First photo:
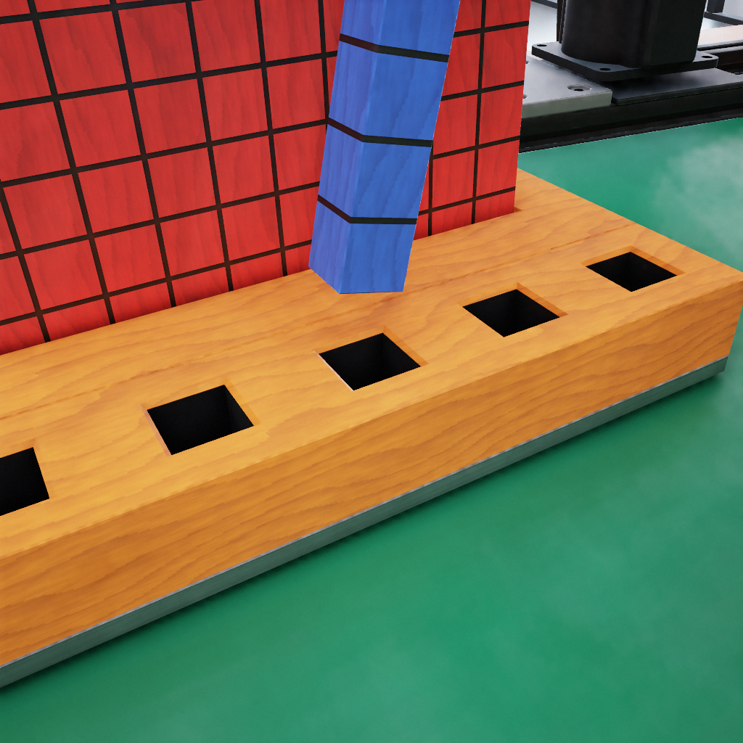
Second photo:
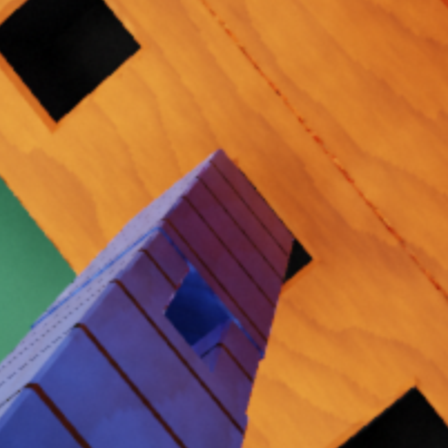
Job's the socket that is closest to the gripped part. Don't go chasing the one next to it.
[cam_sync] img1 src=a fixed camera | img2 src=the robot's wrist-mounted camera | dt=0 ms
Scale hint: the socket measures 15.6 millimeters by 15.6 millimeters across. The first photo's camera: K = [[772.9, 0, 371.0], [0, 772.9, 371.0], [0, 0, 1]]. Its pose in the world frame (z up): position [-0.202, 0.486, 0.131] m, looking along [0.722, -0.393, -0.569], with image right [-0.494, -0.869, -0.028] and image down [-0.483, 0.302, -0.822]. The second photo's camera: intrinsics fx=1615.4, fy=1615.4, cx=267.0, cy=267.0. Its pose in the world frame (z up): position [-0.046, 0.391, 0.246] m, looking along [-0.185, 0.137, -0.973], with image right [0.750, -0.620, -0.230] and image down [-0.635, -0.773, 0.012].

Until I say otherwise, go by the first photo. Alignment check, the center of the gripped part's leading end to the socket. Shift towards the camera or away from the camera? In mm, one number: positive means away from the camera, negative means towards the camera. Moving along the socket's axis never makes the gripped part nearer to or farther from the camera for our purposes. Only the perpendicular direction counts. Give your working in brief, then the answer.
The first photo: leading end at (355, 279), socket at (369, 356)
The second photo: leading end at (212, 229), socket at (229, 251)
Let g be the gap along the axis, d the offset away from the first photo's camera, and s the offset to the right in the first photo
s ≈ -2.2 mm
In the first photo it looks 14.9 mm out along the axis: 0.83 g + 0.55 d = 14.9
In the second photo it looks 1.9 mm out along the axis: 0.25 g - 0.95 d - 0.19 s = 1.9
Solving: g = 16.2 mm, d = 2.7 mm
Answer: -2.7
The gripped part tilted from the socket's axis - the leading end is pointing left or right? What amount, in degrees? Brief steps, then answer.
Leading end at (355, 279)
30 mm back along its center line: (381, 120)
If it were straight, that would be at (347, 123)
The difference has a component of 33.9 px right
At about 5.76 px/mm, that's 33.9 / 5.76 = 5.9 mm
Its back end leans asin(5.9 / 30) = 11° that way, so its leading end points left
Answer: Left, 11°
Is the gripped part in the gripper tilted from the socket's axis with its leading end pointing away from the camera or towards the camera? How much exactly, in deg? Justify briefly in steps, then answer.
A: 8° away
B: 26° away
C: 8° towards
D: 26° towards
If it were straight, the gripped part would be seen about 62° from end-on
It's seen about 70° from end-on
Its back end leans 70 - 62 = 8° away from the camera, so its leading end points towards the camera
Answer: C
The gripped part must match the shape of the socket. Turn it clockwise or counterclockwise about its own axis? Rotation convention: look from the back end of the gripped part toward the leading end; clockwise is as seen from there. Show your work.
Across its leading end, its midline runs from (322, 280) to (386, 278)
Matched to the socket, that would run from (322, 280) to (385, 278)
So it's rolled about 2° clockwise
Answer: Counterclockwise
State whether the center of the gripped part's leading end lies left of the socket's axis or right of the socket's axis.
Left
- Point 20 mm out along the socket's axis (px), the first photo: (365, 267)
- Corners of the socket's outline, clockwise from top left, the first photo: (314, 349), (383, 327), (425, 363), (352, 389)
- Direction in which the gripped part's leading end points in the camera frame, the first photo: [-0.16, 0.88, 0.44]
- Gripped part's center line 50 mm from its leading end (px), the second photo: (162, 316)
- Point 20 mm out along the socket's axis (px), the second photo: (185, 251)
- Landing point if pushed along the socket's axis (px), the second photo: (245, 230)
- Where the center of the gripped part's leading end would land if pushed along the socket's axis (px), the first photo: (358, 349)
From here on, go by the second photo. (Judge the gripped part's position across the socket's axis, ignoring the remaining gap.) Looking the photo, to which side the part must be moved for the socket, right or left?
Left
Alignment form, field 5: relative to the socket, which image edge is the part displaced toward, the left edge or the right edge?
Right edge
